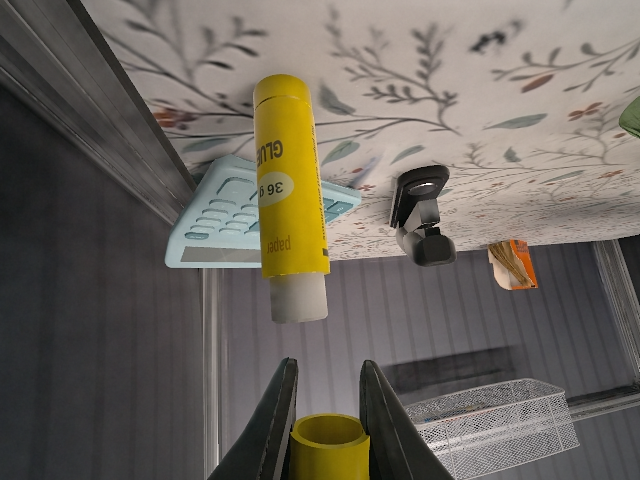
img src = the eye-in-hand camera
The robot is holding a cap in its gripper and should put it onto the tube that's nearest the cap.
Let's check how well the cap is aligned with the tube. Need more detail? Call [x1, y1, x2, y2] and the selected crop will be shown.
[240, 220, 500, 480]
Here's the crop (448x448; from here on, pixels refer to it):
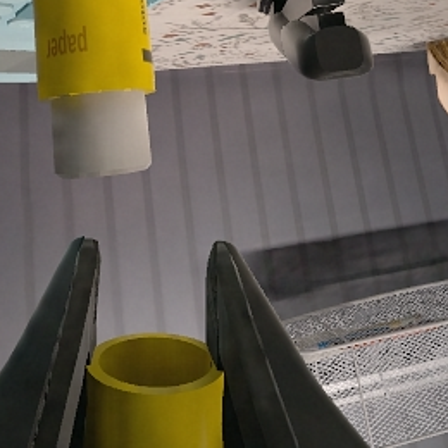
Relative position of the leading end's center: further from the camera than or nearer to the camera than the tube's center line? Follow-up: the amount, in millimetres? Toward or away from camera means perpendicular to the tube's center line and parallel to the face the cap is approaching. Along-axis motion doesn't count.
Unclear from this view: somewhere between 16.0 mm nearer and 1.0 mm further. I'd look again from closer, or from another side.
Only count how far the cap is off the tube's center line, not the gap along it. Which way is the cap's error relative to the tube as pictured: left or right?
Right
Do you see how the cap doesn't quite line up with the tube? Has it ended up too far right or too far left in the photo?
It's ended up too far right.
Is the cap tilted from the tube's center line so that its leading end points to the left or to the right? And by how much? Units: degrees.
Right, 6°
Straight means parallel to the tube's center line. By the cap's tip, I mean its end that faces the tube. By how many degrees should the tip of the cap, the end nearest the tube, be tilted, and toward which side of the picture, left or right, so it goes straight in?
6° to the left
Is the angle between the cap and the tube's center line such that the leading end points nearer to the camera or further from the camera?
Further
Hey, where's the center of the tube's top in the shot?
(104, 172)
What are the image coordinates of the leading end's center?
(155, 359)
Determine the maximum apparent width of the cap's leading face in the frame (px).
140 px
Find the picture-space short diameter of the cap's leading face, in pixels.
61 px
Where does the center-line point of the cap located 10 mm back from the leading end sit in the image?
(155, 422)
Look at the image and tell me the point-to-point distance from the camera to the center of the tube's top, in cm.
9.7 cm
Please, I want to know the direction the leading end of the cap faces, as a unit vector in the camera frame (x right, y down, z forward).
[0.00, -0.97, 0.25]
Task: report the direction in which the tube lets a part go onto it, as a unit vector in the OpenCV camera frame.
[-0.10, -0.97, 0.21]
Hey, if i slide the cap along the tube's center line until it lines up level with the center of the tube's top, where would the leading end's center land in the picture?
(137, 169)
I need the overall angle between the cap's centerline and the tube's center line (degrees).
6°
